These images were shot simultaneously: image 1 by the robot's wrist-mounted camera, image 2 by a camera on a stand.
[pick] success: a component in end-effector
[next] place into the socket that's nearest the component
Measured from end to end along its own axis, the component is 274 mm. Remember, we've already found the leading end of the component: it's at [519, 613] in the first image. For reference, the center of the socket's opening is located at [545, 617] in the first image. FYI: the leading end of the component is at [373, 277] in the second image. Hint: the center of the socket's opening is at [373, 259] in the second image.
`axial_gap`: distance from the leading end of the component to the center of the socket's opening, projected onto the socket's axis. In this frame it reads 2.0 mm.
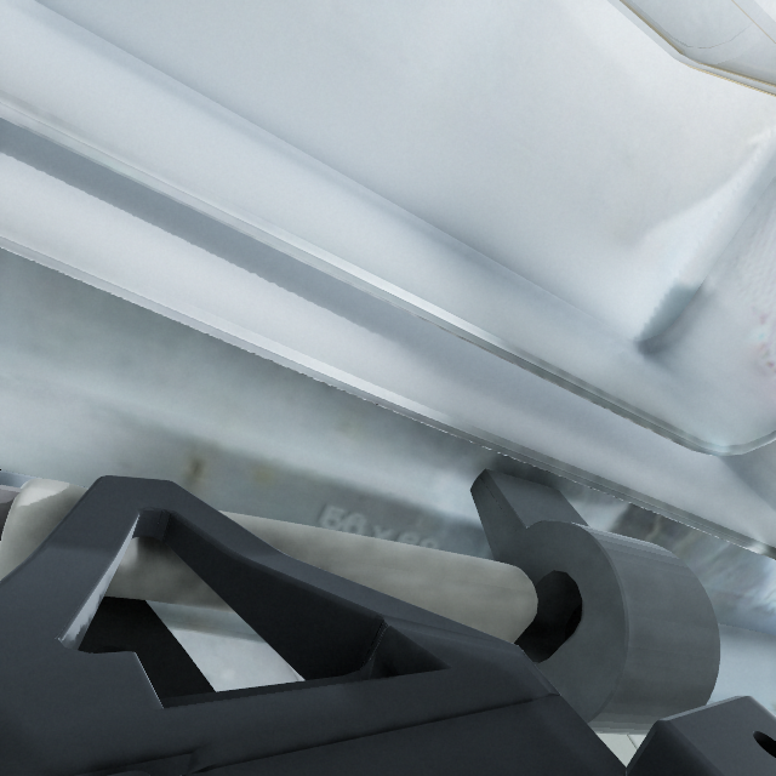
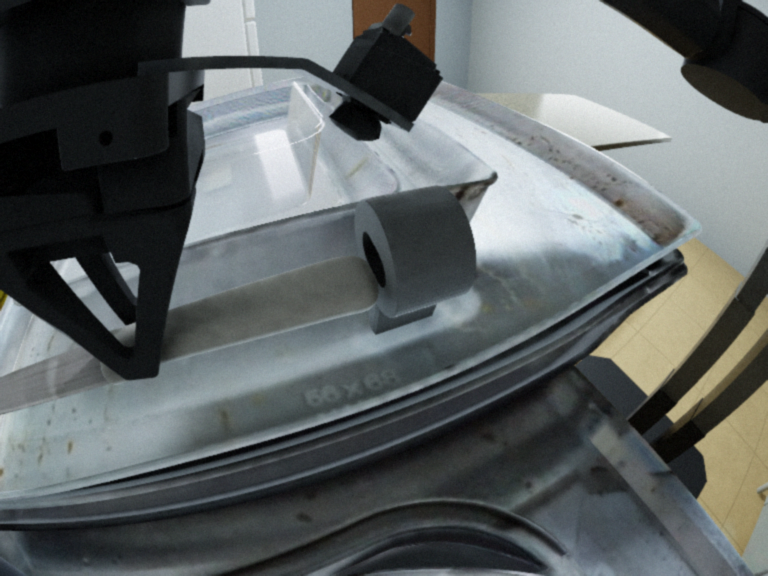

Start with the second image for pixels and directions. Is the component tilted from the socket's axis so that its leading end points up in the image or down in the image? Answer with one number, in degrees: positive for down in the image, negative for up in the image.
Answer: -1

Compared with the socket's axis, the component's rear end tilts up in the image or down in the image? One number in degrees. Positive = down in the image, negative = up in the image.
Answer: 1
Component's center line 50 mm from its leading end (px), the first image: [350, 586]
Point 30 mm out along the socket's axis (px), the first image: [449, 602]
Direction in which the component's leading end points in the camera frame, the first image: [0.87, 0.29, 0.41]
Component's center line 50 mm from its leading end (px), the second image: [253, 312]
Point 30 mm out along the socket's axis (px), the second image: [301, 278]
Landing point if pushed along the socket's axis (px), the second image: [377, 276]
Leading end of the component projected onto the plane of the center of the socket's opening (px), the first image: [525, 614]

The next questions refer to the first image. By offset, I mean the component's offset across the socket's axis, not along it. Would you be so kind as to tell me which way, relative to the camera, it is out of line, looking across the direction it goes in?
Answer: Away from the camera

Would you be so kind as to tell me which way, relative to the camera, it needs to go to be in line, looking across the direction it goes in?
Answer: Toward the camera
